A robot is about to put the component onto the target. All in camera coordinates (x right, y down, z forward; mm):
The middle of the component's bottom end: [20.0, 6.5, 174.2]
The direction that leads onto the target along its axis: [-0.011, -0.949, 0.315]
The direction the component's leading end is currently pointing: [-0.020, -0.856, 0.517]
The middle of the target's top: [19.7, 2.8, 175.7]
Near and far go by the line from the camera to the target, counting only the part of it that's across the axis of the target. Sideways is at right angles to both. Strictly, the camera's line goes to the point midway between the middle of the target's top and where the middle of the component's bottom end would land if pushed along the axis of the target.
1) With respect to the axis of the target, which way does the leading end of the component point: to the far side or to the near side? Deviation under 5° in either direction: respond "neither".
Far side
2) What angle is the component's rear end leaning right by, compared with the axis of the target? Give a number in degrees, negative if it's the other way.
2.1
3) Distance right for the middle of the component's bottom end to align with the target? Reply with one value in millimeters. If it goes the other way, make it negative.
-0.3
